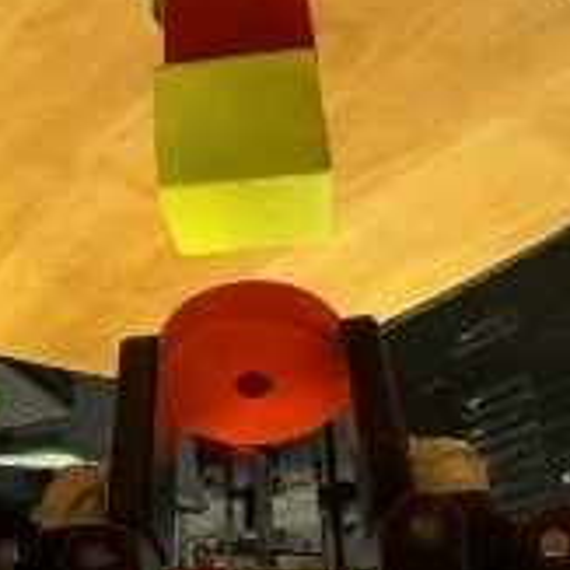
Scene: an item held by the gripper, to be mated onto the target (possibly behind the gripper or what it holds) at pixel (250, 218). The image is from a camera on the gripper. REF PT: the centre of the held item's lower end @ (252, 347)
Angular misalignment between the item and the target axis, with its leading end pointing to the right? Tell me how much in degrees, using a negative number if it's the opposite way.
1
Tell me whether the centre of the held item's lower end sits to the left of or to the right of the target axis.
Left
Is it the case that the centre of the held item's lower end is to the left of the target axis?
Yes
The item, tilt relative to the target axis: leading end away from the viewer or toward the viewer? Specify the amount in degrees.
21° away
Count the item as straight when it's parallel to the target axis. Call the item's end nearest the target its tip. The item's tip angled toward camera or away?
away
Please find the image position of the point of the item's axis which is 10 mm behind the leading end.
(254, 387)
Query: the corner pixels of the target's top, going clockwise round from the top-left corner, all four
(155, 190), (333, 170), (332, 242), (179, 259)
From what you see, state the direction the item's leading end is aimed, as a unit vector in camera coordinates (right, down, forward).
[-0.03, -0.65, 0.76]
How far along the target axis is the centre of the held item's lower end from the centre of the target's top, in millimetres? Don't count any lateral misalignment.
27 mm
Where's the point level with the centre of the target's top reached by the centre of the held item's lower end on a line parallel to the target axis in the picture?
(242, 224)
